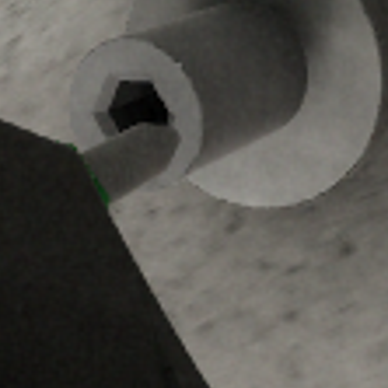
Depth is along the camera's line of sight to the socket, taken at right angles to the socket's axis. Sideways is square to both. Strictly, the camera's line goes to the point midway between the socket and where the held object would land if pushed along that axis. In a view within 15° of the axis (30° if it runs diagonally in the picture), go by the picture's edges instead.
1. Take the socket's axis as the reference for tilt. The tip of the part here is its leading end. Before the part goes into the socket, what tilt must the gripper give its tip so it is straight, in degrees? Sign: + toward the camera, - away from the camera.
+4°
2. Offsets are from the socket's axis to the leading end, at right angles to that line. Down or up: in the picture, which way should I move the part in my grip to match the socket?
up
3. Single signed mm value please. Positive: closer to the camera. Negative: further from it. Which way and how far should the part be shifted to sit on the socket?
-9.6
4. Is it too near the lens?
Yes
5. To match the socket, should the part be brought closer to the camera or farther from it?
Farther
